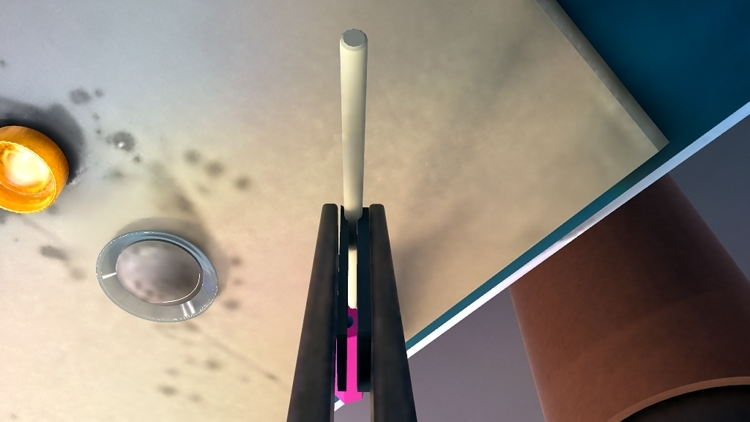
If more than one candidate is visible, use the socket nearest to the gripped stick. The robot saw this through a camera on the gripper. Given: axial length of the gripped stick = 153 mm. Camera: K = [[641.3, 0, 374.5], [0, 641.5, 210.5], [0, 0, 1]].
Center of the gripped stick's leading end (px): [353, 304]
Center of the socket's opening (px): [346, 321]
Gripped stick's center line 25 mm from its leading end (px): [353, 284]
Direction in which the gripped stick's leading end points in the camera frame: [-0.03, 0.41, 0.91]
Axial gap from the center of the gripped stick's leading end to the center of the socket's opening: 9.1 mm
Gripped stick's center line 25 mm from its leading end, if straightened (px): [351, 267]
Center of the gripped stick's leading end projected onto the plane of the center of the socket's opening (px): [353, 317]
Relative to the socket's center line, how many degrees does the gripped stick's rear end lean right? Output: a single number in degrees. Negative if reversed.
0
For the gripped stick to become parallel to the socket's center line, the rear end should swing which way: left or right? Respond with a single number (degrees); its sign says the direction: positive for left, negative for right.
0
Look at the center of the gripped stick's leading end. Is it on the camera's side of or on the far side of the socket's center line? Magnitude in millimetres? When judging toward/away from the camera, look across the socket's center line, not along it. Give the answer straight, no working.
1.9 mm to the far side
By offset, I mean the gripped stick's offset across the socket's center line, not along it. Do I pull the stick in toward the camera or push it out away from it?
Pull it in toward the camera, 1.9 mm.
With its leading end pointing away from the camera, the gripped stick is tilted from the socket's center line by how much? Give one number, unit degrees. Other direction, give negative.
15
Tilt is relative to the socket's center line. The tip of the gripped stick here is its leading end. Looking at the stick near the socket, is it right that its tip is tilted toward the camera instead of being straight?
No
